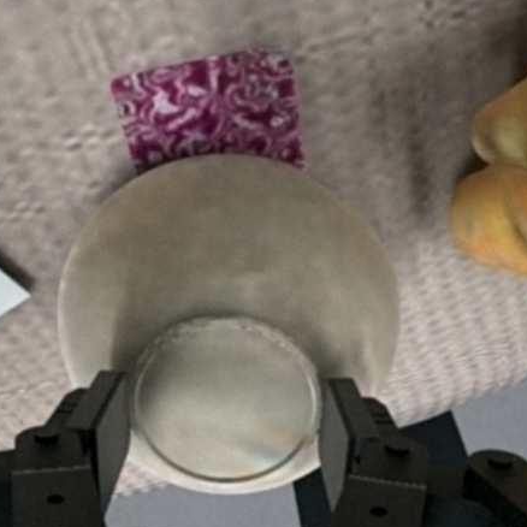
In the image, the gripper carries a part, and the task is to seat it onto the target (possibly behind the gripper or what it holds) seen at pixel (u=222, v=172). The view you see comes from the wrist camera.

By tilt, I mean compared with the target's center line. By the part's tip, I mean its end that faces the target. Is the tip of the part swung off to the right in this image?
Yes.

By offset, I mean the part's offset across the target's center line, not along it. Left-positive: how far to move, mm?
-5.9 mm

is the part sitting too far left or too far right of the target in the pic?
too far left

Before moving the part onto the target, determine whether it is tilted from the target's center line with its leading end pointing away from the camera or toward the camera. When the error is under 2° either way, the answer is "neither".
away

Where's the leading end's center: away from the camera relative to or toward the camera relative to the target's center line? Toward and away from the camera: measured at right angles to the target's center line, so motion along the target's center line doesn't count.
away

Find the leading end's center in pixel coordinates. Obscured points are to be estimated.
[229, 325]

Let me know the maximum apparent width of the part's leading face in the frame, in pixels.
343 px

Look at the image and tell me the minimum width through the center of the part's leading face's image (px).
314 px

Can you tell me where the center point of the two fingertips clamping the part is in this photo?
[224, 418]

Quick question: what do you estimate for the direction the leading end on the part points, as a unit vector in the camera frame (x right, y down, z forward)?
[0.04, -0.29, 0.96]

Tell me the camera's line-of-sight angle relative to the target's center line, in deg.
34°

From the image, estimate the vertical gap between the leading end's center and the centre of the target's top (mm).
42.5 mm

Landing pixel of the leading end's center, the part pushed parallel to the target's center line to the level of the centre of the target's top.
[217, 244]

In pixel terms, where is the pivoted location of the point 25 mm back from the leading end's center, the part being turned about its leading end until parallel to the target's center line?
[237, 384]
